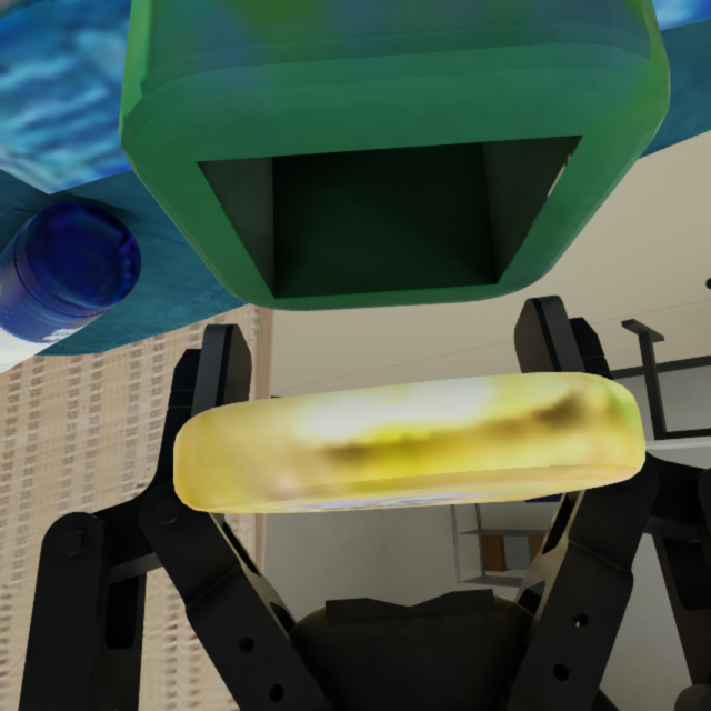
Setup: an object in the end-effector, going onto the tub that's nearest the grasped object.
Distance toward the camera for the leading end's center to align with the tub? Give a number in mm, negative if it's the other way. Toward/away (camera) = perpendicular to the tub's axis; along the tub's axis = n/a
27.4
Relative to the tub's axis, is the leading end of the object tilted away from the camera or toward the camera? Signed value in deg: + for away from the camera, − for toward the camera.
4
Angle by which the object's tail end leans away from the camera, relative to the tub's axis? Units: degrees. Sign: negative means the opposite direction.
-4
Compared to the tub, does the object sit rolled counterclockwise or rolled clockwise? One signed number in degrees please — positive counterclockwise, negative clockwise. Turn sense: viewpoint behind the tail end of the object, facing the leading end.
0
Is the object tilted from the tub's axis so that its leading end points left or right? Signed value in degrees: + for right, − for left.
0
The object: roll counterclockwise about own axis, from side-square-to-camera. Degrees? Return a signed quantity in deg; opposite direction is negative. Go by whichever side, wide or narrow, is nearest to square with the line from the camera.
-2
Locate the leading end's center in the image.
(394, 425)
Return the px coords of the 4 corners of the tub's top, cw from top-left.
(95, 125), (702, 85), (526, 302), (246, 317)
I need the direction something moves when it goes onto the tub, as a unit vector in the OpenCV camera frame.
[-0.05, -0.98, 0.22]
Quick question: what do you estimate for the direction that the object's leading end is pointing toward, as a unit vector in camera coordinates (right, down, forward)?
[-0.05, -0.96, 0.28]
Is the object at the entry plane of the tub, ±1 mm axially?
no
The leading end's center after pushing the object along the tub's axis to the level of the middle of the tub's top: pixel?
(386, 296)
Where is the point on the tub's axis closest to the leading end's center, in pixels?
(398, 408)
